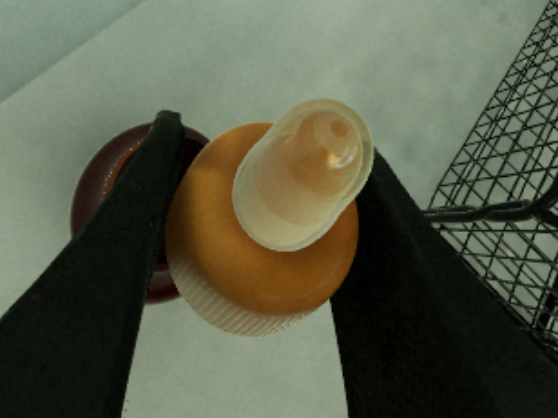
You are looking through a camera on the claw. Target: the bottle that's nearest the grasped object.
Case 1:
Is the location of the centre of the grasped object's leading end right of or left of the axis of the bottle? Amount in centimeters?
Right, 1.5 cm

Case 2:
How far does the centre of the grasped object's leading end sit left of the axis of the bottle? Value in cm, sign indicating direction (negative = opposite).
-1.5

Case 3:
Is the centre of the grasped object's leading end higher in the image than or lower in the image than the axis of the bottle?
Lower

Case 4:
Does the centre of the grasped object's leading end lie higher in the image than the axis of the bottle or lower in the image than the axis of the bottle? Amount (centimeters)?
Lower, 0.7 cm

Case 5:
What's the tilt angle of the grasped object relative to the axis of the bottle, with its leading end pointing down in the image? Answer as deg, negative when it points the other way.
14

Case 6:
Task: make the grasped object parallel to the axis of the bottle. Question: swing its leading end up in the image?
Yes
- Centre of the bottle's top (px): (171, 195)
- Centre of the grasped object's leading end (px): (249, 232)
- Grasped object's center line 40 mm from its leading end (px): (311, 144)

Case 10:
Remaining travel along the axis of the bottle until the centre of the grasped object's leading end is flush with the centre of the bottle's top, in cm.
Can't tell exactly when looking along the axis: roughly 0.3 to 1.4 cm. A look from the side would help.
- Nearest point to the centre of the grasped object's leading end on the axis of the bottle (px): (174, 192)
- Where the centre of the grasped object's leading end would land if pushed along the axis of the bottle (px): (241, 232)
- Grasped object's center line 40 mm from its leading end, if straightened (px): (326, 229)
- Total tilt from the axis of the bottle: 14°
